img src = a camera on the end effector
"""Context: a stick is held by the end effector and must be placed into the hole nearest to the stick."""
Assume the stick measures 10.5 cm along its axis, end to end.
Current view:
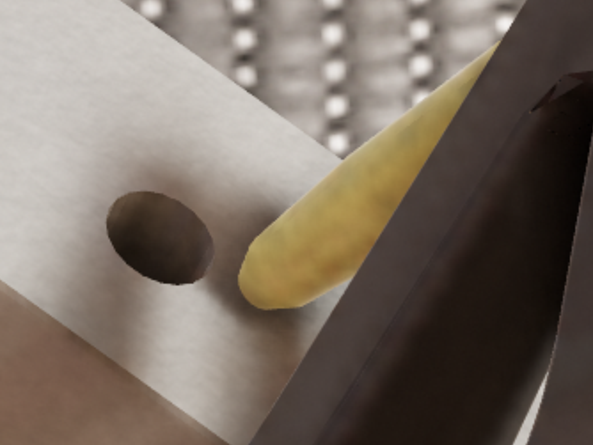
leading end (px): (259, 287)
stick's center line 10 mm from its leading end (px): (335, 232)
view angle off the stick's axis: 33 deg
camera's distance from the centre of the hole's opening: 13.5 cm
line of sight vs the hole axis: 37 deg
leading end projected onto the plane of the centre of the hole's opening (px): (251, 300)
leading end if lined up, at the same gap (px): (168, 223)

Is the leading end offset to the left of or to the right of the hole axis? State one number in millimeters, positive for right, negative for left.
6.9

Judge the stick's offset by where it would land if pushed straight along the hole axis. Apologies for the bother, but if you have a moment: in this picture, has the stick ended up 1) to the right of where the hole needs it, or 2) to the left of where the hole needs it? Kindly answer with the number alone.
1

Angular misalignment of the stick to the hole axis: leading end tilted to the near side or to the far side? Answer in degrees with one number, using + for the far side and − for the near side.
7

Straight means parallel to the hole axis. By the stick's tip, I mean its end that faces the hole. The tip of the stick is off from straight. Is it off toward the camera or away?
away

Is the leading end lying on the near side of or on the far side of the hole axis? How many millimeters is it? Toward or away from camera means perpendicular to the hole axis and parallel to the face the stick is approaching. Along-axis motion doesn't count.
near side, 1.2 mm

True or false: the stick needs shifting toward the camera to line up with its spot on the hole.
False

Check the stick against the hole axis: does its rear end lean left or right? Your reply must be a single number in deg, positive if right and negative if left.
13

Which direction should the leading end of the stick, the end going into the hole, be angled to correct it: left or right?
right
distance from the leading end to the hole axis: 7.0 mm
